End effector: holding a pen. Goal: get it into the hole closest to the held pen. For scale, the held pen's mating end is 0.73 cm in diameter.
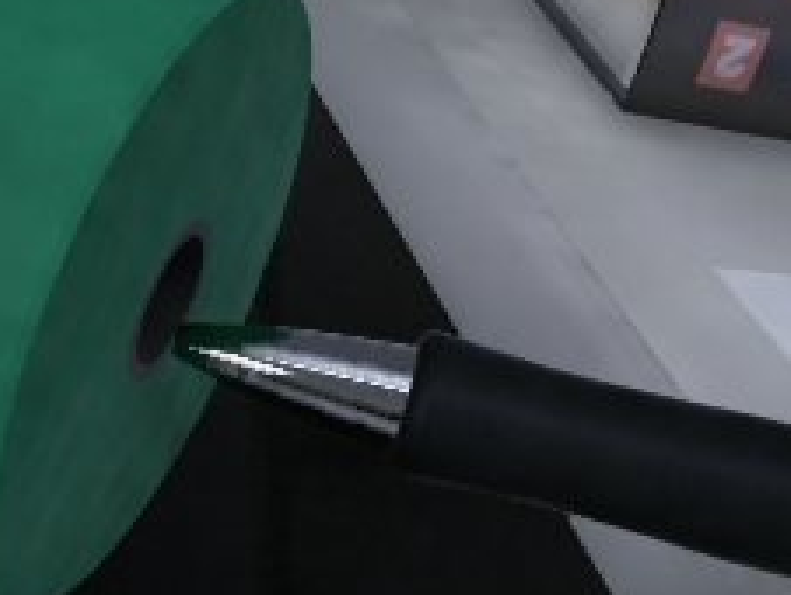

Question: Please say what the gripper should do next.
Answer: Swing the pen's back end 8° down in the image and 10° closer to the camera, pivoting on its leading end. Move the pen 2.6 mm up in the image and 3.2 mm farther from the camera. Then guide it straight in.

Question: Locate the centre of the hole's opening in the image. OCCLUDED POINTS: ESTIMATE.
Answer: [171, 300]

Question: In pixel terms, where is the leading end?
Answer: [175, 338]

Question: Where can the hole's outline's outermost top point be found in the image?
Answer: [199, 235]

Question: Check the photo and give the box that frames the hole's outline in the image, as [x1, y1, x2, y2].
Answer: [136, 235, 203, 365]

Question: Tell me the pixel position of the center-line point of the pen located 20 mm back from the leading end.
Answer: [430, 405]

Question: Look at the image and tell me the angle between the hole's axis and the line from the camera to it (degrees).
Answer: 75

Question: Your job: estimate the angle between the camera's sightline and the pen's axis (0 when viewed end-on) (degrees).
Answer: 86

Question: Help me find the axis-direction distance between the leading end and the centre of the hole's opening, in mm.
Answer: 2.4

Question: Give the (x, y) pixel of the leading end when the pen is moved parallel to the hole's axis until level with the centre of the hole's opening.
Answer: [147, 326]
